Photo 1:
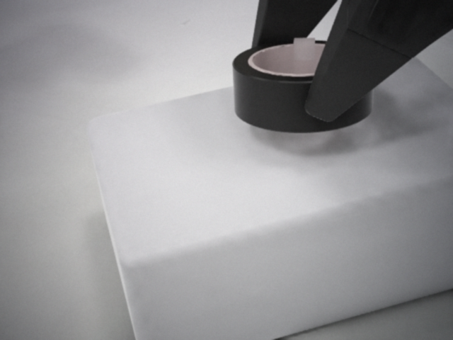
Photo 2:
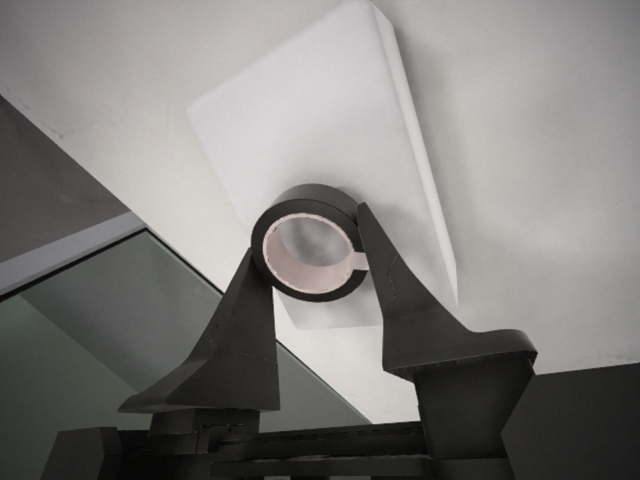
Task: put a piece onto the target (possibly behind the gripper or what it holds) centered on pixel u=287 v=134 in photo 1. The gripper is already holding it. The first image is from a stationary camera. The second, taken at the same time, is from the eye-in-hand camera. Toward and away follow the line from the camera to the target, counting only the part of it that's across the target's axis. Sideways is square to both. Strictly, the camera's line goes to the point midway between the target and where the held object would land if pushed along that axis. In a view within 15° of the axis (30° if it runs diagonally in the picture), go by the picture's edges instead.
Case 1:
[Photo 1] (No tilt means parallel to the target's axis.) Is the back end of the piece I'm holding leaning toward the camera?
No.
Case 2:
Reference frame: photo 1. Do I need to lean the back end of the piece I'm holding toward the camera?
Yes.
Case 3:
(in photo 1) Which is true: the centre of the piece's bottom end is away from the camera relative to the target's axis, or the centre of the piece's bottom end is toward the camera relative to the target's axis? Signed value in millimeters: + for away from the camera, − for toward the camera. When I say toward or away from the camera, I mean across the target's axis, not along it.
2
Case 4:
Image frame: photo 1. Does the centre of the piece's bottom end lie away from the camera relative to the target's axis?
yes
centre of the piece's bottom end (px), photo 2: (316, 235)
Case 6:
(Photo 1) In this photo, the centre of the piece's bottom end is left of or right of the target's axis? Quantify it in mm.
right, 7 mm
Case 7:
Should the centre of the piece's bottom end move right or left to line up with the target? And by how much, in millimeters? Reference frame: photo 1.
left, 7 mm
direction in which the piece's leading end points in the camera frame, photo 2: [0.19, -0.49, 0.85]
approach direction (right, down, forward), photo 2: [0.35, -0.44, 0.83]
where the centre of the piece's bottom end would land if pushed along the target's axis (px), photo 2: (323, 226)
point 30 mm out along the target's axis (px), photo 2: (294, 240)
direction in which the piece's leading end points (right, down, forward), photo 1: [0.05, 0.91, 0.42]
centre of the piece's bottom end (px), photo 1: (303, 108)
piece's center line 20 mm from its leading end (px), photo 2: (307, 256)
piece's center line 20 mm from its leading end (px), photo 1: (302, 58)
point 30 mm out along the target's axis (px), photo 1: (282, 66)
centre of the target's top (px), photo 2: (318, 214)
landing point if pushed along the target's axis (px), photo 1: (304, 130)
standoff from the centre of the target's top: 10 mm
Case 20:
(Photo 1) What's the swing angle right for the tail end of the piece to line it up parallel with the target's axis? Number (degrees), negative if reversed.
-3
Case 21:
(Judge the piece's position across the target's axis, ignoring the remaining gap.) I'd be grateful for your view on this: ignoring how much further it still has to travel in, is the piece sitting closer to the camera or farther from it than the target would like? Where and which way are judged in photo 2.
farther
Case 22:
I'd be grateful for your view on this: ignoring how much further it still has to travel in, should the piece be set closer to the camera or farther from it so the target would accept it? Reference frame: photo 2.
closer
